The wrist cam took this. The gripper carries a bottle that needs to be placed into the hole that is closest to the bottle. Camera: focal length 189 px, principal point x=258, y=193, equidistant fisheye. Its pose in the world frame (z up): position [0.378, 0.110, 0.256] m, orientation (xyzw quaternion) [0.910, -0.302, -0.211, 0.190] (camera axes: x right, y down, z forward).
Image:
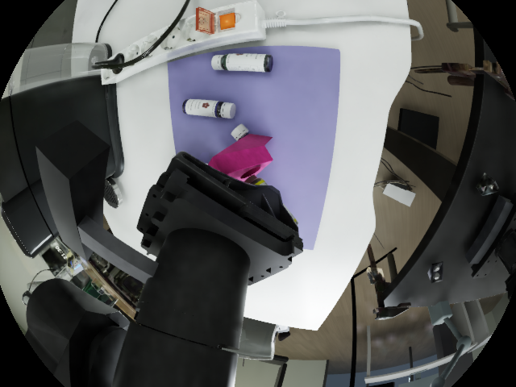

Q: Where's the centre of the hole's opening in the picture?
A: x=250, y=172
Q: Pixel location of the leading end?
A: x=248, y=179
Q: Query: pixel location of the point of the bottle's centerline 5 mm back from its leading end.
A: x=251, y=182
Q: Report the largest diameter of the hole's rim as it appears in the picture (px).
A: 23
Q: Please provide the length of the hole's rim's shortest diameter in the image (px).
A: 5
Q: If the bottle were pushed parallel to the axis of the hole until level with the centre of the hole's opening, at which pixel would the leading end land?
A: x=245, y=173
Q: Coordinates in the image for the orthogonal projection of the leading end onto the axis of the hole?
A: x=253, y=178
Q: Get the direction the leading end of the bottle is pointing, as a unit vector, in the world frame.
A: [-0.17, 0.93, -0.32]
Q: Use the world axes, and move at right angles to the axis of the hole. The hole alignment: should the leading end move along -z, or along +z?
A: -z
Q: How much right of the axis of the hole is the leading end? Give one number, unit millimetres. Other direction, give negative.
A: -5.1
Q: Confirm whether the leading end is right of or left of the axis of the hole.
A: Left
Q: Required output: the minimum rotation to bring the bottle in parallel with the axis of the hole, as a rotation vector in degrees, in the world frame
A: [-3, -4, -9]
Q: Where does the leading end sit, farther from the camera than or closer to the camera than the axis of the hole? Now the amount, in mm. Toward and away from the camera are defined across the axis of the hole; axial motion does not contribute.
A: Hard to tell from this view: probably between 12.0 mm closer and 9.0 mm farther. A closer look or another angle would help.
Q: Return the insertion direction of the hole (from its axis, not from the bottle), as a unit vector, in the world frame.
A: [0.00, 0.93, -0.37]
